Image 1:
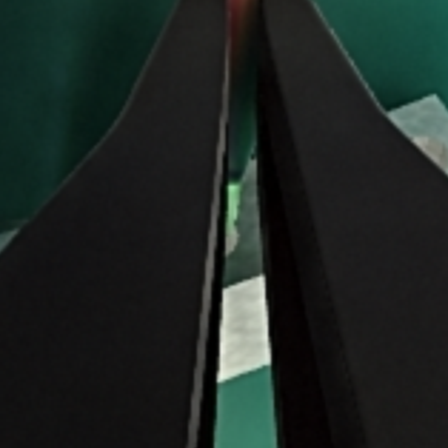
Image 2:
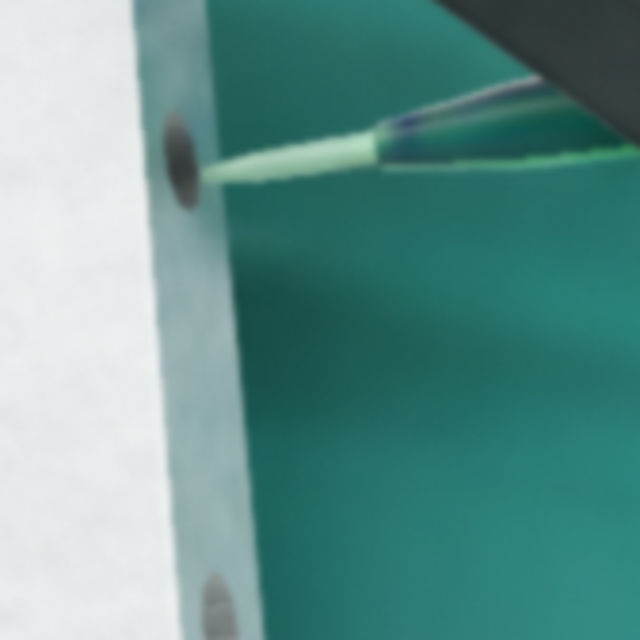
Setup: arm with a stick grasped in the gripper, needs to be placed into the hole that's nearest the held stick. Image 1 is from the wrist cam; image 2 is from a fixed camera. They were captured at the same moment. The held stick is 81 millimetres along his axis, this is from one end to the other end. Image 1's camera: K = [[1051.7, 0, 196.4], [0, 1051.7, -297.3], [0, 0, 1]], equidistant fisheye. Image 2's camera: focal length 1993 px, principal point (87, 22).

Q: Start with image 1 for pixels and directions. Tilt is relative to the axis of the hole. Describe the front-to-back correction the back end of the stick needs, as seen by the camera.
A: Leaning toward the camera
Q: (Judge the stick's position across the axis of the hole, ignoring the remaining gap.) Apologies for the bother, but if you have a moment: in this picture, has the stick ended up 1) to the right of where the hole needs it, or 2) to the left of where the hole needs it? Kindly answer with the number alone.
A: 1
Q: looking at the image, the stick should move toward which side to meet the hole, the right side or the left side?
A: the left side
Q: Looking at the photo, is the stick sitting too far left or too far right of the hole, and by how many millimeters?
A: Too far right, 2.4 mm
